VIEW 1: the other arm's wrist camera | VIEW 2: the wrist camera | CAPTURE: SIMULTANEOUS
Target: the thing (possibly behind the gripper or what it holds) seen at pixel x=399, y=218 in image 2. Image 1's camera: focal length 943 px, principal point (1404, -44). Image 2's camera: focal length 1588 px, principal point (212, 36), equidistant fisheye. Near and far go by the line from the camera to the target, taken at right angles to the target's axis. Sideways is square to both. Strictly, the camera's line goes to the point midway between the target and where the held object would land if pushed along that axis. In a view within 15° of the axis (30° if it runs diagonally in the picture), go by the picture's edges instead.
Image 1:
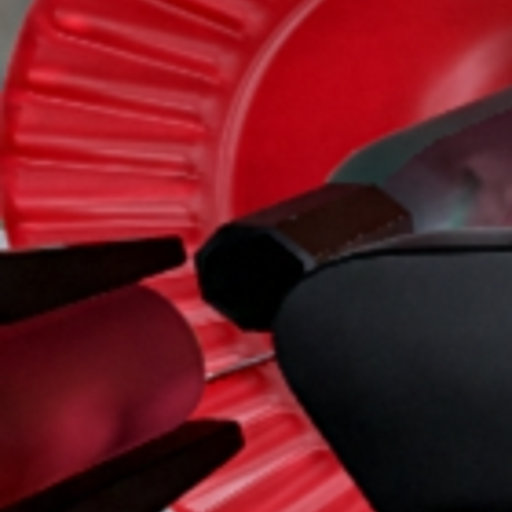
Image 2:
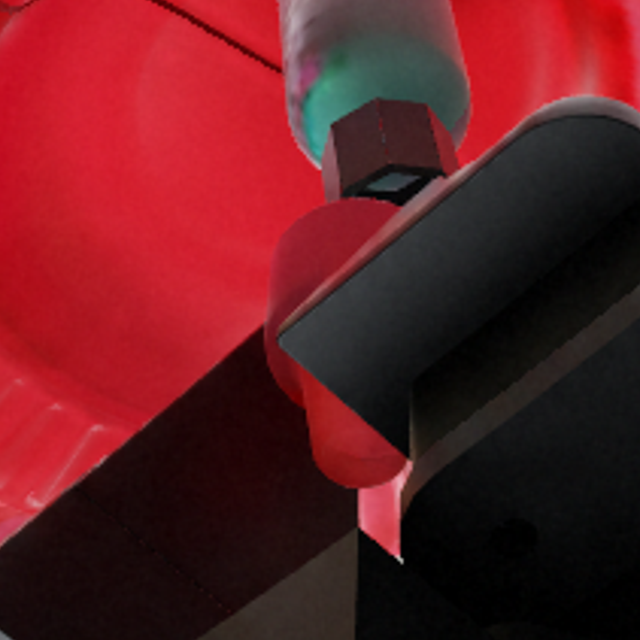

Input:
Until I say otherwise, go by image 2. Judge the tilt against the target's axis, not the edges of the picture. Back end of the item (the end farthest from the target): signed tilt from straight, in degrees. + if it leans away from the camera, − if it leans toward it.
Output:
-11°

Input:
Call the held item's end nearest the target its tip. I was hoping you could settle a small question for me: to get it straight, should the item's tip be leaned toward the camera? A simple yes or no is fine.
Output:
Yes

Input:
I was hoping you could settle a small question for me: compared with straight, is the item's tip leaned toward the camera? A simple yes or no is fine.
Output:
No

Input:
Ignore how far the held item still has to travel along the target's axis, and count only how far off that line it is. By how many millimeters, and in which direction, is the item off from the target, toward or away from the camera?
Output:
1.4 mm toward the camera

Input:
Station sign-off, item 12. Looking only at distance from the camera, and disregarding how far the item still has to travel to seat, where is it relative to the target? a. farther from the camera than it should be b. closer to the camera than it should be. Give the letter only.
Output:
b

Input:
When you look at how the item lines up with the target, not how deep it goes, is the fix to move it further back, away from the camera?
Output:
Yes

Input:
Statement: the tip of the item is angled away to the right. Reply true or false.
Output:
true

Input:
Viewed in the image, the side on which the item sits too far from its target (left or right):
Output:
Left

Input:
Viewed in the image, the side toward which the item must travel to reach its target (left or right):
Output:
Right

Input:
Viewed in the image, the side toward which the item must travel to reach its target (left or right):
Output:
Right
